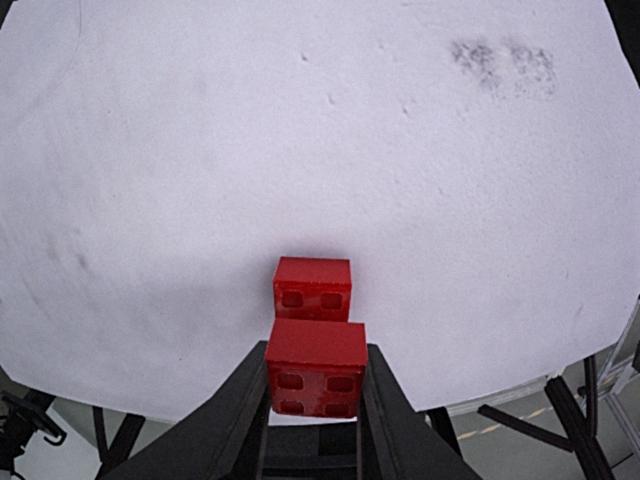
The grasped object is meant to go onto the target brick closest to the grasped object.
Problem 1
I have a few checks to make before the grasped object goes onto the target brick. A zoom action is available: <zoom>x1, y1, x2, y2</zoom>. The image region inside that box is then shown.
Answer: <zoom>220, 230, 400, 410</zoom>
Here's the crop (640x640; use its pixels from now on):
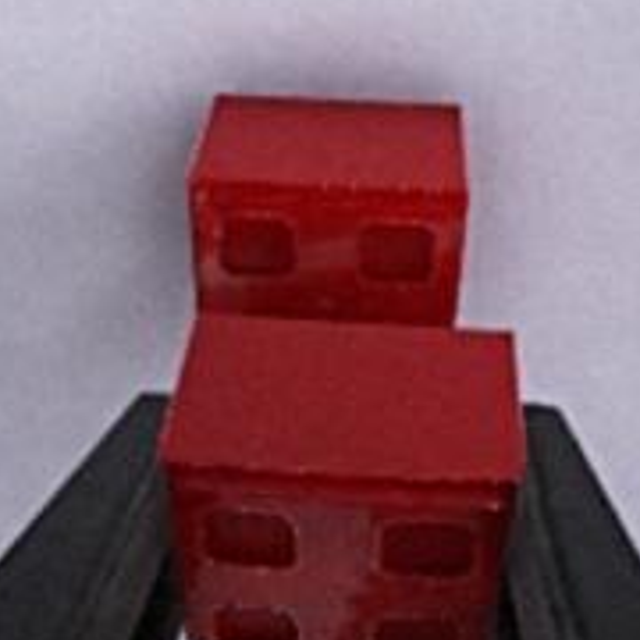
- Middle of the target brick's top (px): (324,304)
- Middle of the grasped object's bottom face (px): (350,430)
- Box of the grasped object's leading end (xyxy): [193, 310, 516, 524]
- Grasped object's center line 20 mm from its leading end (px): (337,586)
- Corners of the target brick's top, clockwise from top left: (194,196), (459,209), (439,397), (208,384)
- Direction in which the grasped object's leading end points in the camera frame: [0.06, -0.45, 0.89]
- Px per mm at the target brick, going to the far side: 6.6
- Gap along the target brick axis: 16.5 mm
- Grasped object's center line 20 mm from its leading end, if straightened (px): (340,584)
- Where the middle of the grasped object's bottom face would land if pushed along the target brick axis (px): (357,327)

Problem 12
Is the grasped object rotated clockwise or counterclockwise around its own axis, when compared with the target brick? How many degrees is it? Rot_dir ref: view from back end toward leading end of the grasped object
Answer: 0°

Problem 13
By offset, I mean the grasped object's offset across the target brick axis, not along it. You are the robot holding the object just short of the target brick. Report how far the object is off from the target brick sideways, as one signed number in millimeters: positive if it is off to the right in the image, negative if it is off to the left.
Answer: +4.0 mm

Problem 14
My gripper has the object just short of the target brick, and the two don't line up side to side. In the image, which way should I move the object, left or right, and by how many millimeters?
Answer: Left, 4.0 mm

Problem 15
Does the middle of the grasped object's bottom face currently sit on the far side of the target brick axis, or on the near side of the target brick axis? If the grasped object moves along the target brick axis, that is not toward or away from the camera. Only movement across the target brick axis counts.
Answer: Far side

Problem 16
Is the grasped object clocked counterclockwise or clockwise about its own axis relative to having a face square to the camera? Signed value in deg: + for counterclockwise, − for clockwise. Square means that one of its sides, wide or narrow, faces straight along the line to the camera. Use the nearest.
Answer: 2
